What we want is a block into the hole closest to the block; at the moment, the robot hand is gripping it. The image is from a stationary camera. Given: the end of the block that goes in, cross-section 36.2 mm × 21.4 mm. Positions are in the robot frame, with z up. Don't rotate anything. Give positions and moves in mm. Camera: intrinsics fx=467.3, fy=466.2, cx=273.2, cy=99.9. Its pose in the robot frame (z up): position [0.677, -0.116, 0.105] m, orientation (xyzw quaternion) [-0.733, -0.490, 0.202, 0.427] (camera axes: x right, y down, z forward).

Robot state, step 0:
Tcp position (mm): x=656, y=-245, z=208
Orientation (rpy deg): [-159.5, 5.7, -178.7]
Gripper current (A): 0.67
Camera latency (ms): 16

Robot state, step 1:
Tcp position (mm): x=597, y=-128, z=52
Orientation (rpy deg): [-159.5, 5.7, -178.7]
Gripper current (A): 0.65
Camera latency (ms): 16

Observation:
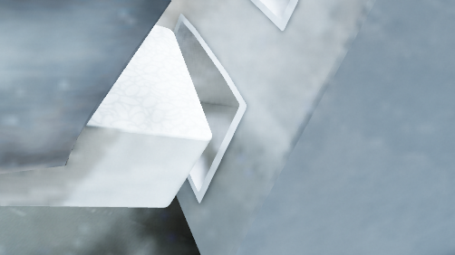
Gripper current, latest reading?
0.65 A

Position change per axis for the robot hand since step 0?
x=-59, y=117, z=-156

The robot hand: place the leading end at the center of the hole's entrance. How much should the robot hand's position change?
x=-4, y=5, z=1
